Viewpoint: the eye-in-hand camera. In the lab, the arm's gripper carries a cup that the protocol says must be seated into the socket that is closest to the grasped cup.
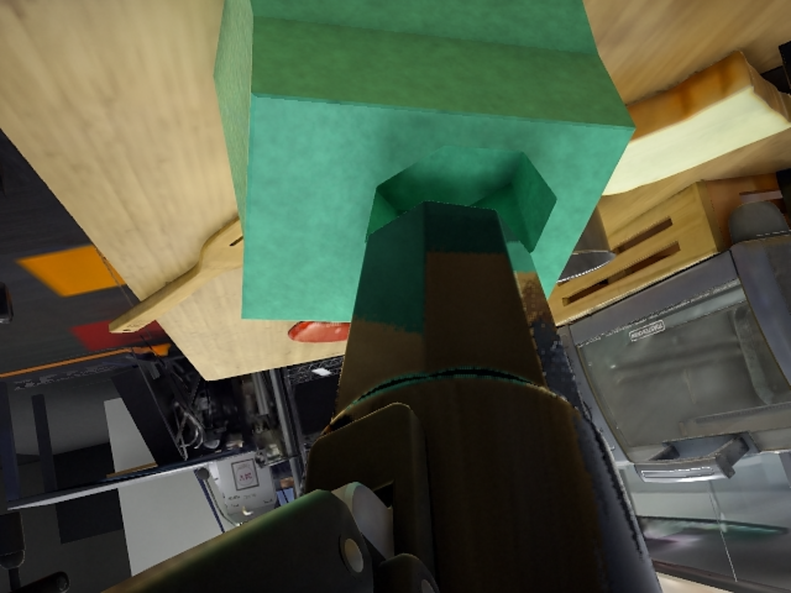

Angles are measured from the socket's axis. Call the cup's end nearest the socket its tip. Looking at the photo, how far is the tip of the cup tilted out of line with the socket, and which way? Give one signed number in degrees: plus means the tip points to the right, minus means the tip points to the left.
4°
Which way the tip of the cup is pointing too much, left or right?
It points too much to the right.
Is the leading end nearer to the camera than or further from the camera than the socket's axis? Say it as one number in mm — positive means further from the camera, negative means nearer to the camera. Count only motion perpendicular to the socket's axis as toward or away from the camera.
+0.8
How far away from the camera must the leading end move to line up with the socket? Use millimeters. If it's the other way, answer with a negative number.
-0.8
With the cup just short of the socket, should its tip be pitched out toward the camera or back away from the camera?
Out toward the camera
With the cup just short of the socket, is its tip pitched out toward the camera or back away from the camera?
Back away from the camera
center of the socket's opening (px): [459, 220]
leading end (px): [444, 272]
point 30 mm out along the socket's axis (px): [476, 289]
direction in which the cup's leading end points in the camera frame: [0.01, -0.63, 0.78]
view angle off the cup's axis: 37°
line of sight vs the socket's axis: 45°
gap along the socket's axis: 19.6 mm
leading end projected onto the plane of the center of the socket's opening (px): [435, 228]
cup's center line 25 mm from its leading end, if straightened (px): [456, 335]
